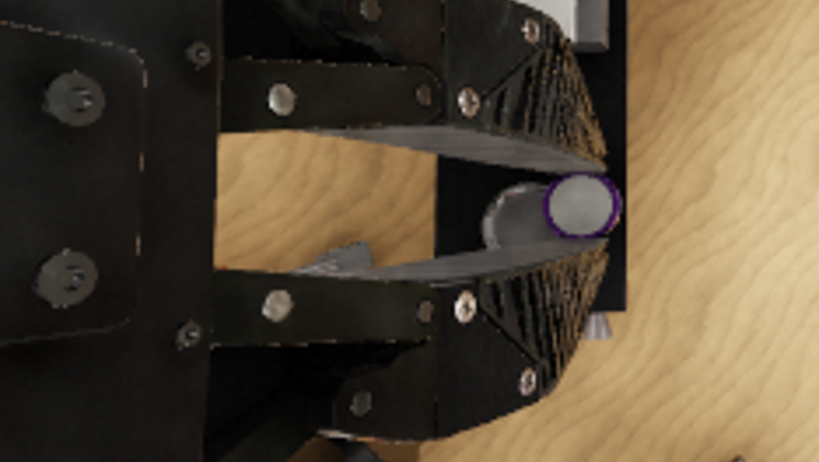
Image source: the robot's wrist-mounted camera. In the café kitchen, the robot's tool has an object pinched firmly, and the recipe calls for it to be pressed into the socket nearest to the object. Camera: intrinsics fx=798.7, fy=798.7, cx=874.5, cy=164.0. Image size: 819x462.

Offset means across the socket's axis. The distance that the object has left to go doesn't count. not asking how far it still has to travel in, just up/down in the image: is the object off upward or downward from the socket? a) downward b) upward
b
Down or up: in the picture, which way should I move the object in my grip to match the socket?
down
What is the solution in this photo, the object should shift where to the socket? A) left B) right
A
